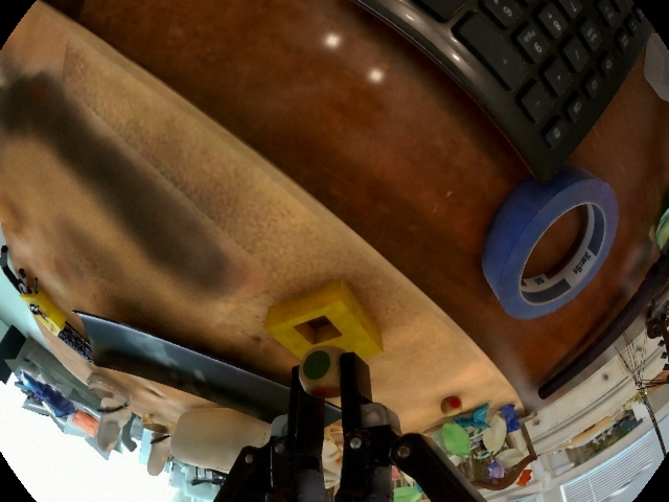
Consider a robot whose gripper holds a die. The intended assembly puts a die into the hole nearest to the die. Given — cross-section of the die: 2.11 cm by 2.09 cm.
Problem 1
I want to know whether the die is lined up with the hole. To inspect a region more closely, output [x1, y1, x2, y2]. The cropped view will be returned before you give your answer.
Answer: [250, 250, 420, 420]
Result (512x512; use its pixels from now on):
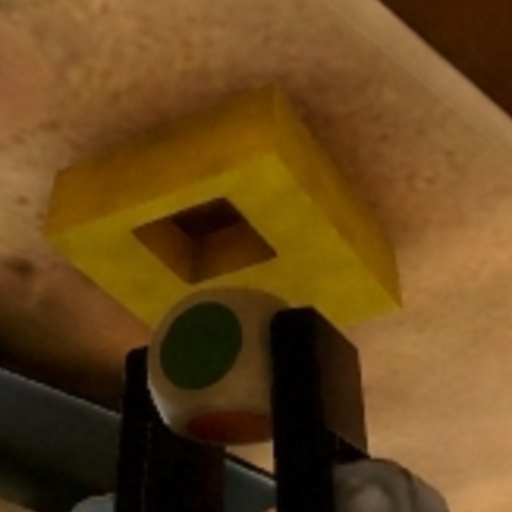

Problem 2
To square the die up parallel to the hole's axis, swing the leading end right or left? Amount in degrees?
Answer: 0 degrees

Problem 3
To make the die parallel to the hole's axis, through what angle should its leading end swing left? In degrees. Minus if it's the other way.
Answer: 0

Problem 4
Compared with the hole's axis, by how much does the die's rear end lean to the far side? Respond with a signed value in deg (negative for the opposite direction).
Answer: +4

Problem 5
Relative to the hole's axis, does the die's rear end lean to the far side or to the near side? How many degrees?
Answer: 4 degrees to the far side

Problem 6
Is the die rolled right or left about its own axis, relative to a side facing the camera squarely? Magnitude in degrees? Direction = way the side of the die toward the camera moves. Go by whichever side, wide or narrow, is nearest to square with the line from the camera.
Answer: 29 degrees left

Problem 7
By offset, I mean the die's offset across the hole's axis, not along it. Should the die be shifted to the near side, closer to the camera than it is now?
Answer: No

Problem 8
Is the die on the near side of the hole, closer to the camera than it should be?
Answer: Yes

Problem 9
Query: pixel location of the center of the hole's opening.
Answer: (204, 244)

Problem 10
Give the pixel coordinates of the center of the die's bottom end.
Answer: (233, 313)

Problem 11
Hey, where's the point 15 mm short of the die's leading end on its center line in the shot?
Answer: (232, 392)

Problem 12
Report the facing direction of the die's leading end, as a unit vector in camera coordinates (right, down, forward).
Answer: [-0.01, -0.64, 0.76]

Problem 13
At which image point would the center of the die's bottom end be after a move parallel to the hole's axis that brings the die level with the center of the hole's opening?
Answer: (234, 211)
